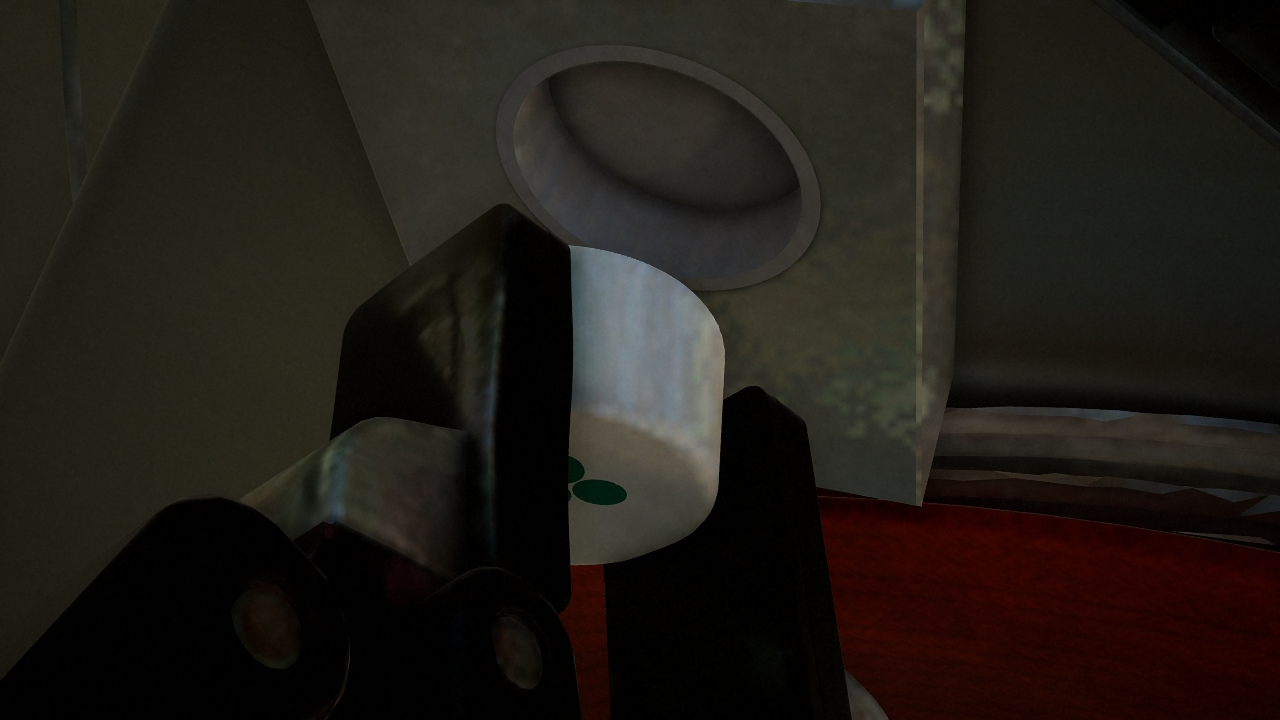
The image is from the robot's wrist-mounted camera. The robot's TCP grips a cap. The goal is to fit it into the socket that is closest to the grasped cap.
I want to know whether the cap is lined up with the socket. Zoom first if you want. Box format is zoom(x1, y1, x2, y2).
zoom(360, 0, 970, 610)
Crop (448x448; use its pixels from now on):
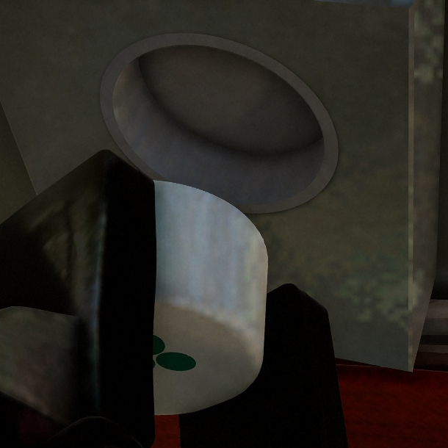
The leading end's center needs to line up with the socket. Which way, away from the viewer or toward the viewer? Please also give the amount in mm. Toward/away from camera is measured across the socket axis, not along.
2.9 mm toward
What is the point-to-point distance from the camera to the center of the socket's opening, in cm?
15.6 cm
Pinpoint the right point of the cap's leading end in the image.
(262,271)
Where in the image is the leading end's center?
(154,248)
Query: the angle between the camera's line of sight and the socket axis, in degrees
49.5
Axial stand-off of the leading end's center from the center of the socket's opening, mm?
20.4 mm
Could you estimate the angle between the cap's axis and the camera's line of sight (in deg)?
53.9
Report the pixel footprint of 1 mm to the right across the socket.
7.2
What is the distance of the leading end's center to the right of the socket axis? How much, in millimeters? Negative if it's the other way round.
-1.5
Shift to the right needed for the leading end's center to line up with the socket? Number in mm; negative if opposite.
1.5
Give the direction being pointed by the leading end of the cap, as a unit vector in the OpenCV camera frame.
[0.06, -0.81, 0.58]
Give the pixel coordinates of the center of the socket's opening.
(216,130)
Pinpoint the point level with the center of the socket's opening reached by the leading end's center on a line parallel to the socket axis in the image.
(201,138)
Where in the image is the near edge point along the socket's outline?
(248,58)
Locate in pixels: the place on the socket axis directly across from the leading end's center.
(169,241)
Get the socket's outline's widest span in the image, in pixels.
222
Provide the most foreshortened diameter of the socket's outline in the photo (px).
145
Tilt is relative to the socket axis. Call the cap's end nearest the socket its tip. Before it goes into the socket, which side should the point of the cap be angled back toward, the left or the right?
It should be angled back toward the right.
